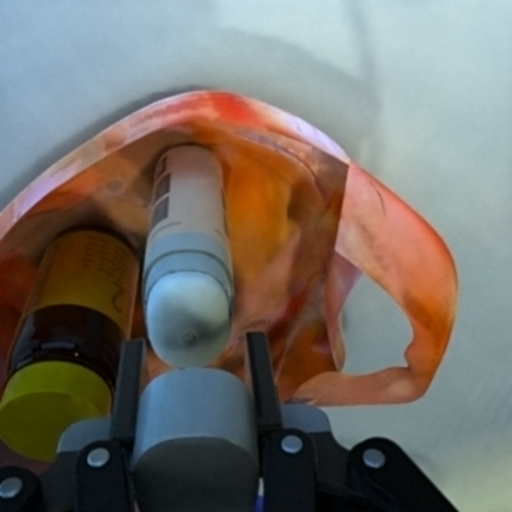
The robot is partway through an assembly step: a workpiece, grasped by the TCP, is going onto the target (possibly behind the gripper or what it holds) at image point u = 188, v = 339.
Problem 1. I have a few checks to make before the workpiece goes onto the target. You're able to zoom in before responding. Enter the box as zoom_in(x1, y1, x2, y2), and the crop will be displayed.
zoom_in(50, 212, 350, 512)
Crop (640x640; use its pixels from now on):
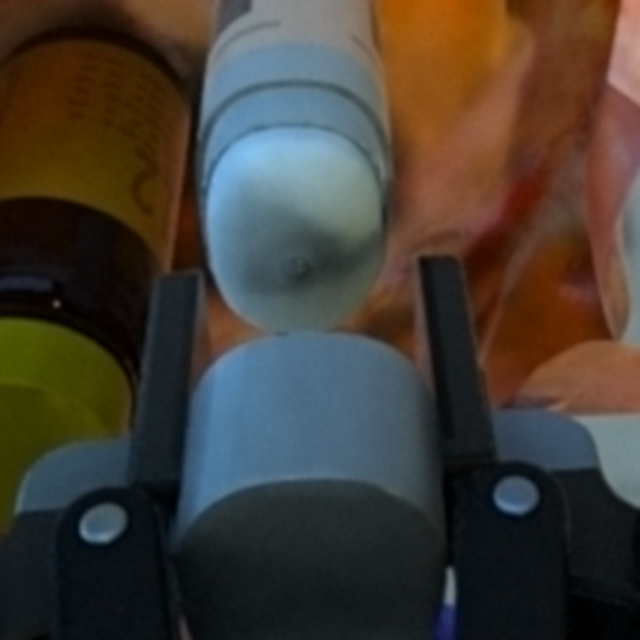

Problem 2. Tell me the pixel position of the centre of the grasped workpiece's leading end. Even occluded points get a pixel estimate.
[314, 450]

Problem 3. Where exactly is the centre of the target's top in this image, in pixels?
[294, 271]

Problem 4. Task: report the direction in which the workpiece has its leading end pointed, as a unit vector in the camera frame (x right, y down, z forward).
[-0.07, -0.58, 0.81]

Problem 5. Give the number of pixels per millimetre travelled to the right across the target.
6.7

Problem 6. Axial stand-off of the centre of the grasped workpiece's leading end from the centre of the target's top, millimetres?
31.9 mm

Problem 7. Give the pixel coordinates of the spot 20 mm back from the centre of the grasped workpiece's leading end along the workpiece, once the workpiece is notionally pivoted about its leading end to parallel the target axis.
[315, 589]

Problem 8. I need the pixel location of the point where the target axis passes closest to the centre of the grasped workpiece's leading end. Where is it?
[292, 442]

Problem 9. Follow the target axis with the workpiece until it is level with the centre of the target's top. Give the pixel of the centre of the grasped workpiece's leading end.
[314, 280]

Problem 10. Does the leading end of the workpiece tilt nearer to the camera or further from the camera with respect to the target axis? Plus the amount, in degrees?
nearer, 1.0 degrees

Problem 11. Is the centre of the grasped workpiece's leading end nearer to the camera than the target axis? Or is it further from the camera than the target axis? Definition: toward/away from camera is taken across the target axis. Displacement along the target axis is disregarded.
further
